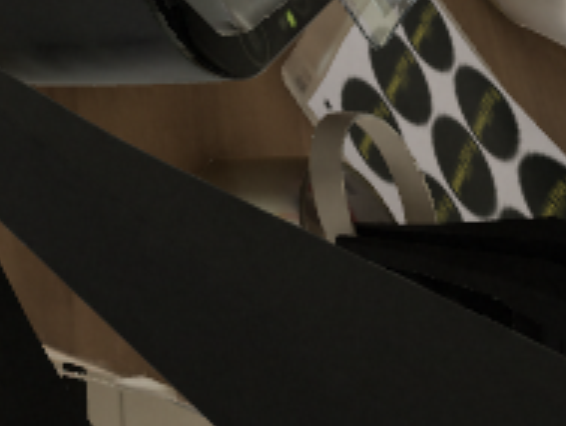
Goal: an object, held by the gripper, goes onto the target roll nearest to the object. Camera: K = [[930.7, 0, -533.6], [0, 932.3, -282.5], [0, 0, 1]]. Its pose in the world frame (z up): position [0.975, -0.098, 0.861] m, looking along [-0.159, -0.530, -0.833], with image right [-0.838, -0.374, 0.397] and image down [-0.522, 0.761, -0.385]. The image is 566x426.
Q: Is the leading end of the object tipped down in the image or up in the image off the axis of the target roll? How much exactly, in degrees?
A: 5° up

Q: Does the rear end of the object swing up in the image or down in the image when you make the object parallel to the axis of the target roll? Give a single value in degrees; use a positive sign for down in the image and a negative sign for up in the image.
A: -5

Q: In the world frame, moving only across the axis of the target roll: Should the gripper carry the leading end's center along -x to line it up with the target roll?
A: Yes

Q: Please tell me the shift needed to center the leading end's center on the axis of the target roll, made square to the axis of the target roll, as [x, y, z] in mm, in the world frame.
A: [-5.1, 23.6, 0.0]

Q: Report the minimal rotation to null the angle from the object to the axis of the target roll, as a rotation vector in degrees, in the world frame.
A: [4, 4, 0]

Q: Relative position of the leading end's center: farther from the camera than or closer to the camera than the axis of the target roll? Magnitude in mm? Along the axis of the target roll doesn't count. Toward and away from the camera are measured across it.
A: Hard to tell from this view: somewhere between 2.0 mm closer and 9.0 mm farther. I'd look again from closer, or from another side.

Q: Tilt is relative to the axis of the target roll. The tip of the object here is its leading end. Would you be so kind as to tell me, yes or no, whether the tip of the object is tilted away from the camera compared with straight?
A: No

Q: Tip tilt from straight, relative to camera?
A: 3° toward the camera.

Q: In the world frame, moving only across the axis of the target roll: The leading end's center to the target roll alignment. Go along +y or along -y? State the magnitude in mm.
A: 23.6 mm +y

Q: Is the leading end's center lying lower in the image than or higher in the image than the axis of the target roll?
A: Higher

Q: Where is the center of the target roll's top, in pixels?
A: (361, 254)

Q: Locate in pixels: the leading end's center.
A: (360, 202)

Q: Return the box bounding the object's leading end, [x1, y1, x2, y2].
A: [309, 112, 409, 298]

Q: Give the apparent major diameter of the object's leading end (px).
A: 194

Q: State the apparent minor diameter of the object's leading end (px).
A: 85

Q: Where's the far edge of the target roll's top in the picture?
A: (413, 256)

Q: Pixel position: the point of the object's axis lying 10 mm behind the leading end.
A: (385, 205)

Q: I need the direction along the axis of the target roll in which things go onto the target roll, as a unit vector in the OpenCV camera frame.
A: [-0.40, 0.39, 0.83]

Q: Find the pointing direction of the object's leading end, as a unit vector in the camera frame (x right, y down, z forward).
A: [-0.43, 0.30, 0.85]

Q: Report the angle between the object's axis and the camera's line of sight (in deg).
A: 66

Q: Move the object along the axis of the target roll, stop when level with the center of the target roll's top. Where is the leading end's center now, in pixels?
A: (348, 201)
